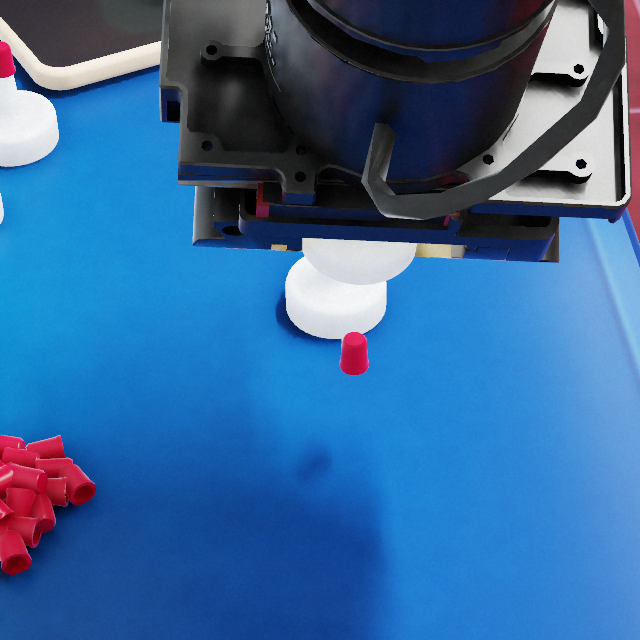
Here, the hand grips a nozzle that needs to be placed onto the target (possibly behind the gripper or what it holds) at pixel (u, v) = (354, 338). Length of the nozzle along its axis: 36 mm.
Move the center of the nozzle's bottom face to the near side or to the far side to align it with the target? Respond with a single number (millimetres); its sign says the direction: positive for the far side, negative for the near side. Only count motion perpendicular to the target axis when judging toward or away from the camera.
+2

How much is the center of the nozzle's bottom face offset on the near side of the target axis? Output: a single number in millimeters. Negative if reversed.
+2
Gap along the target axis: 39 mm
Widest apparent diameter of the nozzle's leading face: 120 px
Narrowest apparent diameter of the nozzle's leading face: 94 px
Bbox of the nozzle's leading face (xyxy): [298, 190, 417, 285]
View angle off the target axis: 47°
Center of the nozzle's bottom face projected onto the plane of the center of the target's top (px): [357, 343]

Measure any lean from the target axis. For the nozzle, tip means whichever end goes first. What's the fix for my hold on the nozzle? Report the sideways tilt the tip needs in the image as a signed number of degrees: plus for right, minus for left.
5°
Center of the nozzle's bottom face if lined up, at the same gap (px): [354, 232]
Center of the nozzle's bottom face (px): [358, 237]

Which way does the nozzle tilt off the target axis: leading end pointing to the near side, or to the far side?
Far side
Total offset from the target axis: 2 mm
